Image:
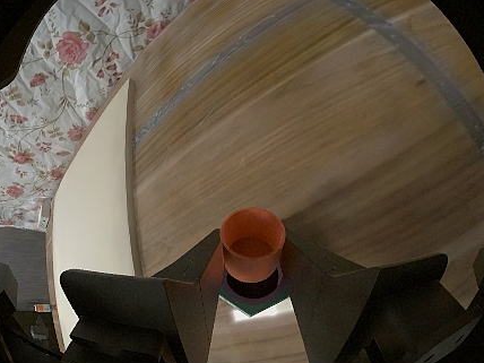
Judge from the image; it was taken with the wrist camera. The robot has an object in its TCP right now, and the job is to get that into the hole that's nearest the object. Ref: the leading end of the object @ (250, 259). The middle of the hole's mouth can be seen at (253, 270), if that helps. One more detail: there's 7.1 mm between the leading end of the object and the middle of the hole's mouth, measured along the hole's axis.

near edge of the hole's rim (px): (251, 298)
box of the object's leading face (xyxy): [223, 237, 277, 283]
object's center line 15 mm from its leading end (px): (252, 243)
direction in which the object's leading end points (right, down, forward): [0.03, 0.70, 0.71]
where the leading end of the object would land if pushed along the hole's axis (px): (250, 262)
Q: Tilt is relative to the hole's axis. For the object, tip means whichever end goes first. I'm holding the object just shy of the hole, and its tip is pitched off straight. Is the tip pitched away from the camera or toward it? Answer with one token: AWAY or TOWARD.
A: TOWARD
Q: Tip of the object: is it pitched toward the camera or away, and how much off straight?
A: Toward, 11°
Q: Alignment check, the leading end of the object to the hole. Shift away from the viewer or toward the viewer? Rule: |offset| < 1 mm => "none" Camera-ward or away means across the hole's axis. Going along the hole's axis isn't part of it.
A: toward
